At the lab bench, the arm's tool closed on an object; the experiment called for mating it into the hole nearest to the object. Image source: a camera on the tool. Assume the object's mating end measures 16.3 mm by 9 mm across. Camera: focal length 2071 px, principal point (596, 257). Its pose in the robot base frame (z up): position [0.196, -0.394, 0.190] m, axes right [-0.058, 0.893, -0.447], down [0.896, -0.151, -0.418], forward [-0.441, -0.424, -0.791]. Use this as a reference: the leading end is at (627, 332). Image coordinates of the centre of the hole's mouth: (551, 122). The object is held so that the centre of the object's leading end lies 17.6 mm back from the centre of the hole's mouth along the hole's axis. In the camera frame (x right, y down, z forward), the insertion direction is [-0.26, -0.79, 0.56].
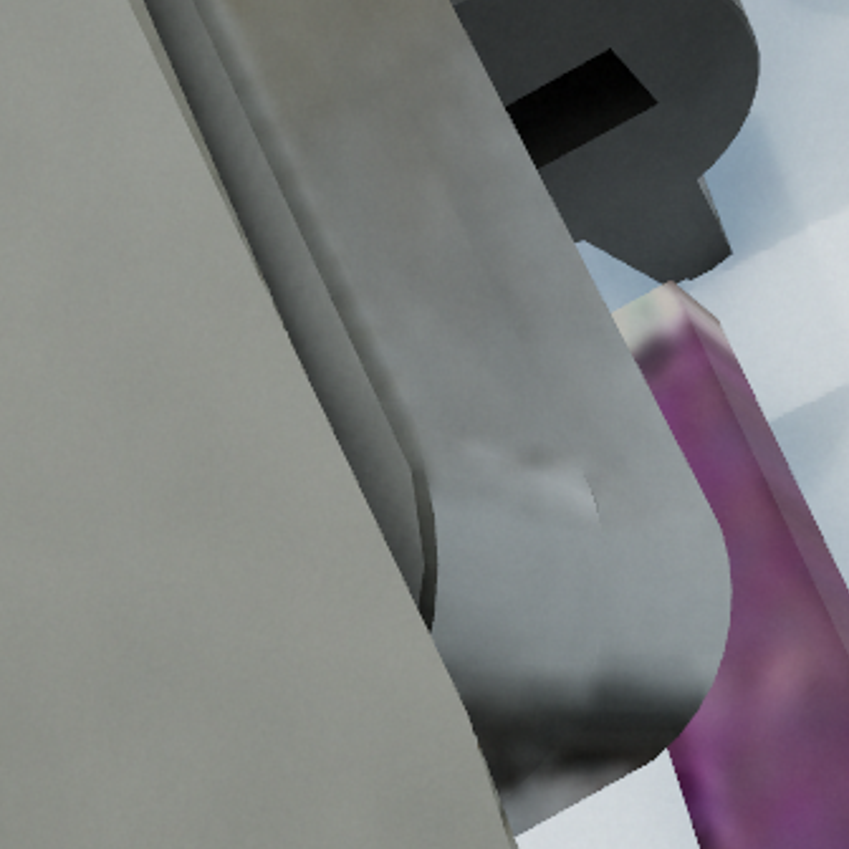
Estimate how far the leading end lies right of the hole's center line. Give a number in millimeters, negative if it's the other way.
0.6
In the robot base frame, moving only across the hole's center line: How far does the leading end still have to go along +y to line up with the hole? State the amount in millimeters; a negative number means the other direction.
2.0
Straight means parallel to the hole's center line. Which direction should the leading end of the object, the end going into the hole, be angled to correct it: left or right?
right
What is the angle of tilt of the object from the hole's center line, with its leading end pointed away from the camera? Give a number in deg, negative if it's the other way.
1
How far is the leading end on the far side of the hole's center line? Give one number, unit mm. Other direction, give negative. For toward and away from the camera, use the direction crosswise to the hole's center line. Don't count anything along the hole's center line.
9.3
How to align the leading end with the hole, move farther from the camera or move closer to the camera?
Closer
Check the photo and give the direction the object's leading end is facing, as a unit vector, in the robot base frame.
[-0.92, -0.40, 0.00]
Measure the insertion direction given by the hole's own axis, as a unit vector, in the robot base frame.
[-0.94, -0.35, 0.00]
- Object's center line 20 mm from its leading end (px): (703, 522)
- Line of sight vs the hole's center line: 52°
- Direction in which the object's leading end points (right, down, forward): [-0.30, -0.76, 0.57]
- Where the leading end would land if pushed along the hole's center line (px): (576, 179)
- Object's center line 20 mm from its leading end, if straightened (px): (691, 528)
